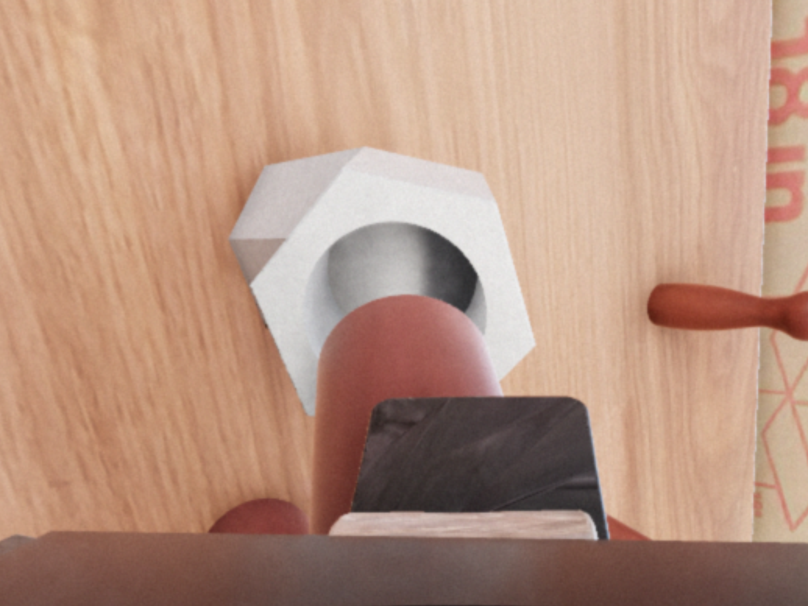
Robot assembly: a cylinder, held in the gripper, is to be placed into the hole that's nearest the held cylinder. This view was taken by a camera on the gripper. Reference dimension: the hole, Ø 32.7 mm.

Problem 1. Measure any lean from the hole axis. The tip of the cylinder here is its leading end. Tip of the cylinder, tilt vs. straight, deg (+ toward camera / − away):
9°
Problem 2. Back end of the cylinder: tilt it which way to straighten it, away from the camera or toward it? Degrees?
Toward the camera, 9°
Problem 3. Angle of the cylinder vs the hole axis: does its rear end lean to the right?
Yes
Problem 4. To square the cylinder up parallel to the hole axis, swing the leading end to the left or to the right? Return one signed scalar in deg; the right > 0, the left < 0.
7
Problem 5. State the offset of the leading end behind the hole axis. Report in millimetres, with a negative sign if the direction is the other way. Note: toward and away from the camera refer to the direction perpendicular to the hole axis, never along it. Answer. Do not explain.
3
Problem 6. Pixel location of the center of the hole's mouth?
(395, 316)
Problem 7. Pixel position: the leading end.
(404, 374)
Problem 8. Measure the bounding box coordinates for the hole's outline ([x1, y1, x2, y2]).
[303, 221, 486, 402]
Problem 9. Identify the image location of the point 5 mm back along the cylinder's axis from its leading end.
(407, 390)
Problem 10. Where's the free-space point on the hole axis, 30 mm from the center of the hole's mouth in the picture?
(384, 375)
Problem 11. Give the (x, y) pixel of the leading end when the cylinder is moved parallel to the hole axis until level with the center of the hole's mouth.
(409, 334)
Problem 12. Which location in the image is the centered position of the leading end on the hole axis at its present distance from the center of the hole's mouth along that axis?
(388, 353)
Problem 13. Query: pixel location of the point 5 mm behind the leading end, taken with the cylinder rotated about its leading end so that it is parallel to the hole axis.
(403, 385)
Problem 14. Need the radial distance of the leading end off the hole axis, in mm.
4
